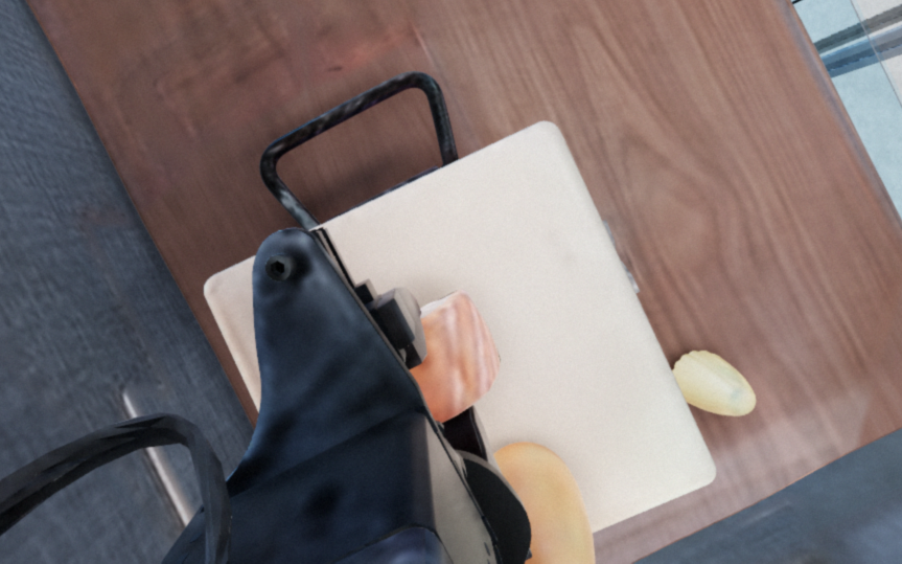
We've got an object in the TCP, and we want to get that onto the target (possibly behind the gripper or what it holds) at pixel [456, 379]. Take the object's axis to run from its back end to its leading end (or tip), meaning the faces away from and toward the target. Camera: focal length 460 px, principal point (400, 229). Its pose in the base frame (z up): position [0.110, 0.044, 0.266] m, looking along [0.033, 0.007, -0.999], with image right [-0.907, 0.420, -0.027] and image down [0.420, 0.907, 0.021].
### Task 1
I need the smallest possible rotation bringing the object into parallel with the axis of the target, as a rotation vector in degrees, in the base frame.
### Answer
[0, -1, 0]
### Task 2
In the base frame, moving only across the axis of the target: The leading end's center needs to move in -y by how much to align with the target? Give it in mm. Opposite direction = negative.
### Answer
-17.5
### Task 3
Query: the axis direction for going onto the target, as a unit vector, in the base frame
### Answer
[0.00, 0.00, -1.00]
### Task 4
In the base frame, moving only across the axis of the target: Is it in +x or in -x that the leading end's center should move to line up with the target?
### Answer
-x
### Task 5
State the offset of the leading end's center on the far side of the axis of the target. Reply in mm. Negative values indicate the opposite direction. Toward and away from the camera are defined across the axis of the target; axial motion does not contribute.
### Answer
-14.9
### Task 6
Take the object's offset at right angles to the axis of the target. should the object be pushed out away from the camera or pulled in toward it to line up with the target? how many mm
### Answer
pushed out away from the camera, 14.9 mm
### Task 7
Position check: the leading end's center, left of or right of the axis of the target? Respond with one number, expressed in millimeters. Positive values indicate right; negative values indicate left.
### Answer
-11.8
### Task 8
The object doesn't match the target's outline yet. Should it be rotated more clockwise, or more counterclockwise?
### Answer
It should be rotated more clockwise.
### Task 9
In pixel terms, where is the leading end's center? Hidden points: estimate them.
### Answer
(418, 356)
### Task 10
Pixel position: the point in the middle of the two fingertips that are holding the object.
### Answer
(411, 369)
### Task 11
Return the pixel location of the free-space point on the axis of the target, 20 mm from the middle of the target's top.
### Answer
(462, 401)
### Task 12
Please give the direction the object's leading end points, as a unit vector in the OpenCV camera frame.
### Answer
[0.04, -0.02, 1.00]
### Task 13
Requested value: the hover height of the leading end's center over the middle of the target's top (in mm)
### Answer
14.4 mm
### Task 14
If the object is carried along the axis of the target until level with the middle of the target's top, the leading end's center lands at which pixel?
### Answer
(418, 344)
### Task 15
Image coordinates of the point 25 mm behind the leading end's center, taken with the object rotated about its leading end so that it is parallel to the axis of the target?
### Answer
(419, 383)
